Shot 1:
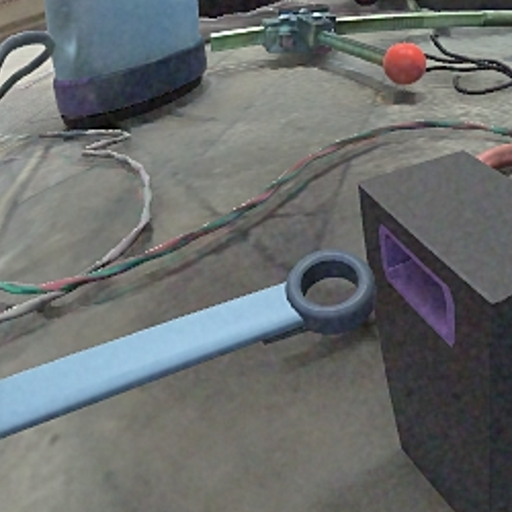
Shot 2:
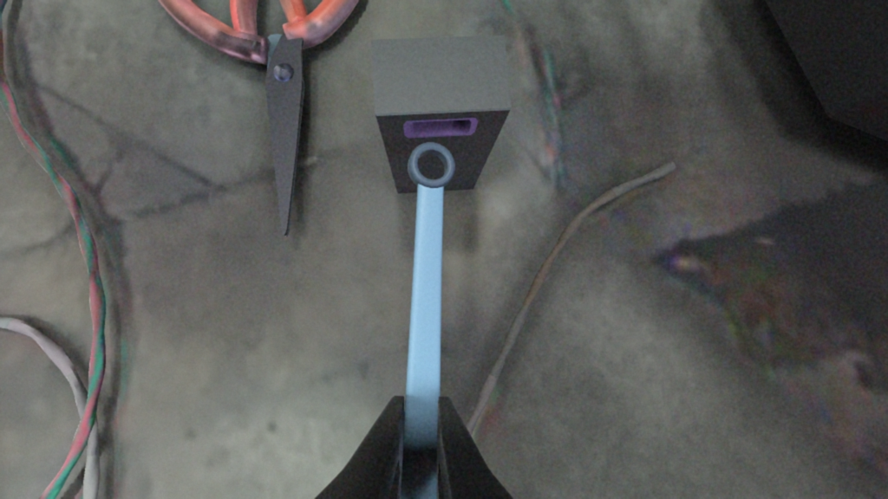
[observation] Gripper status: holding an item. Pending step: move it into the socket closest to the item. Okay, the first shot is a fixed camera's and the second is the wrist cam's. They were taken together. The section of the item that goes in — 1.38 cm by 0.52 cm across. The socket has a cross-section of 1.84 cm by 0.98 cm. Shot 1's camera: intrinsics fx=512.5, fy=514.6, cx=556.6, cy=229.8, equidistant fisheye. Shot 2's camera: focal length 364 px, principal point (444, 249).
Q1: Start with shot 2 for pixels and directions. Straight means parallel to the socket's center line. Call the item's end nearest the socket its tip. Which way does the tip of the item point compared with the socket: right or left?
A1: Right
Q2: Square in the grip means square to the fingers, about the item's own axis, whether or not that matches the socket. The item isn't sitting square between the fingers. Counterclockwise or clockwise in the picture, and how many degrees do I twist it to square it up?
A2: Counterclockwise, 11°
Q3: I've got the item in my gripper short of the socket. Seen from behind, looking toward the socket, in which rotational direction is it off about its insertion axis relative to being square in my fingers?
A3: Clockwise
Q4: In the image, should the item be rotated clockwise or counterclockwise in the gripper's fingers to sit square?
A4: counterclockwise
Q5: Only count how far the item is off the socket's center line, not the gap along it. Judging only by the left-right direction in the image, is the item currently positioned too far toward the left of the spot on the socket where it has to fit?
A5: Yes
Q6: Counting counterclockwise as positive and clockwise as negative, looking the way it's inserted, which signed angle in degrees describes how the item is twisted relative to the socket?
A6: -11°
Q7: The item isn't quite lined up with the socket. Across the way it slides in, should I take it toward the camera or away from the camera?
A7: away
